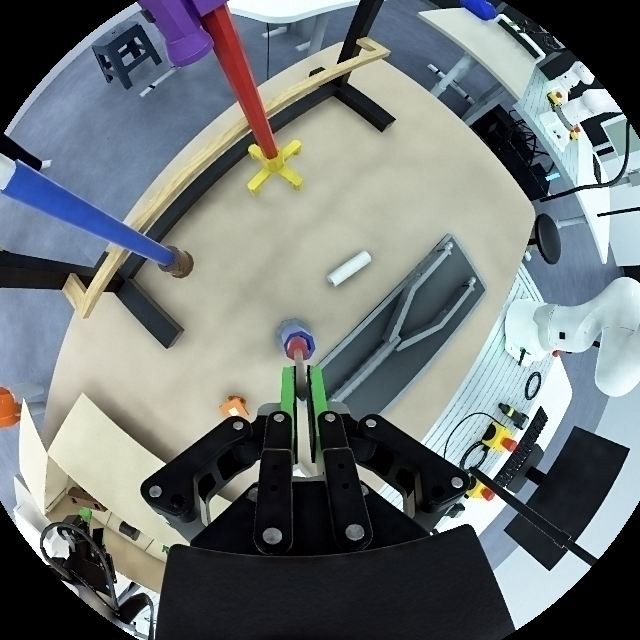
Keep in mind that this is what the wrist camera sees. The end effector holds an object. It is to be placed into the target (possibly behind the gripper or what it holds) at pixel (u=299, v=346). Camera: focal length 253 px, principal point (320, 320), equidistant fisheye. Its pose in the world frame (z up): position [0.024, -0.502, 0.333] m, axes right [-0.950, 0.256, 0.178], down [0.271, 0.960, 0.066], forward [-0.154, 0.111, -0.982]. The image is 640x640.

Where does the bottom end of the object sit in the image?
(297, 345)
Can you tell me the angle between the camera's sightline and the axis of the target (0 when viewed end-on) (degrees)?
11 degrees
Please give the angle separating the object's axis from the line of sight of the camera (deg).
16 degrees
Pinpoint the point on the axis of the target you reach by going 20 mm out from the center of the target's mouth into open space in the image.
(301, 350)
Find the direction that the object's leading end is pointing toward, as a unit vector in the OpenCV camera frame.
[-0.11, -0.18, 0.98]
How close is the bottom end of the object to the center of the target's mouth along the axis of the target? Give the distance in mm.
Can't tell exactly from nearly end-on: about 0 to 13 mm. A look from the side would settle it.
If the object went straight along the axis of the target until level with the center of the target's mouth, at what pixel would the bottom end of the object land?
(297, 344)
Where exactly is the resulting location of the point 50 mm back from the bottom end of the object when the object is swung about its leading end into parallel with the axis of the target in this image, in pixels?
(303, 355)
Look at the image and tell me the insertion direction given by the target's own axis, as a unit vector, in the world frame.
[0.00, 0.00, -1.00]
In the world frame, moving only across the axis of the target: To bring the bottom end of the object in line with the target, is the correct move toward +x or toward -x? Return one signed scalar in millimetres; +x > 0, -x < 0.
-1.9
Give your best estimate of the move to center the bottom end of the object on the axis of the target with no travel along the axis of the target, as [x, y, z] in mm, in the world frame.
[-1.9, 3.1, 0.0]
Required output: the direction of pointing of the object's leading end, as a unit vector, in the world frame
[-0.10, -0.09, -0.99]
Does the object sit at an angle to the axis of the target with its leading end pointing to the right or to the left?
Right
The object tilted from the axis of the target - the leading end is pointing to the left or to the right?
Right
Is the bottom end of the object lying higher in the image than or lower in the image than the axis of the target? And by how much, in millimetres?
Higher, 2.5 mm
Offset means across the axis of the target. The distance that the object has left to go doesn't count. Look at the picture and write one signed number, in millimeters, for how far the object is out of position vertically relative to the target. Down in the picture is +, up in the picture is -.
-2.5 mm
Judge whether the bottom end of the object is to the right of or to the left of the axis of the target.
Left
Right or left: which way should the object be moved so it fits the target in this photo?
right
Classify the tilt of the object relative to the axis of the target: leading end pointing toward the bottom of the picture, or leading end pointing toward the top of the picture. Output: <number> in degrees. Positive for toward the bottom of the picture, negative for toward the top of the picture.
-7
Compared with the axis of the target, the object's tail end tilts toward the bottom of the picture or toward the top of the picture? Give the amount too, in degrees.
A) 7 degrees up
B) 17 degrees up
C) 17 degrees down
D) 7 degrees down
D
